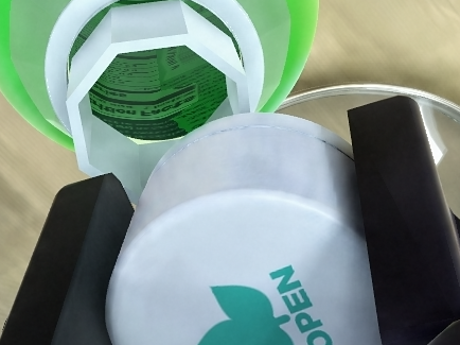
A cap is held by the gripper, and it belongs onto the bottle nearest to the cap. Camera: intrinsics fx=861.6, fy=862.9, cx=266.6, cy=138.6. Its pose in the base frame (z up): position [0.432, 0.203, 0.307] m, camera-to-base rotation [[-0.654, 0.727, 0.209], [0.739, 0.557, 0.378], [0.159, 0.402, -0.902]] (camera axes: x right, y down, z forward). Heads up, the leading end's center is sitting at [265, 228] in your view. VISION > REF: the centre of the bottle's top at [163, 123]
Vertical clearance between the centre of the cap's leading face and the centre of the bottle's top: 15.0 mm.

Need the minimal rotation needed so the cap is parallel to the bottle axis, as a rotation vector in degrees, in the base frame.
[-10, -7, 0]
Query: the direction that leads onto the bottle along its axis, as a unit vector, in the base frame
[0.00, 0.00, -1.00]
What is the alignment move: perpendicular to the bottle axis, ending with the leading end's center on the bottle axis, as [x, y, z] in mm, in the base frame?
[1.3, -13.4, 0.0]
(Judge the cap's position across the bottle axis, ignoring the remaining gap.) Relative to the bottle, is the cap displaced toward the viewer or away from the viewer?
Away from the viewer
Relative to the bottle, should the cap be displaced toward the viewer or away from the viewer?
Toward the viewer
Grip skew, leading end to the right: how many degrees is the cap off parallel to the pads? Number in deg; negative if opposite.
-1
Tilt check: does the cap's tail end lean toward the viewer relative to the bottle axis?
Yes
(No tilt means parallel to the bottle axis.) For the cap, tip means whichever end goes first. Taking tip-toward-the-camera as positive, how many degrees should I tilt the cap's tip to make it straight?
3 degrees
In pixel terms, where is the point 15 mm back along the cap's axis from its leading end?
[258, 298]
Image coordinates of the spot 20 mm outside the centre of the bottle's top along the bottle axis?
[172, 194]
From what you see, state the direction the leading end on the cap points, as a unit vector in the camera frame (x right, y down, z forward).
[0.04, -0.38, 0.92]
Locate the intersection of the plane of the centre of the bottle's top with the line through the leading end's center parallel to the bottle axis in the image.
[247, 172]
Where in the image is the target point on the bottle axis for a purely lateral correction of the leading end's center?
[169, 174]
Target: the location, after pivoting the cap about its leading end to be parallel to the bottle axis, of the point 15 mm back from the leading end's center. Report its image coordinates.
[287, 300]
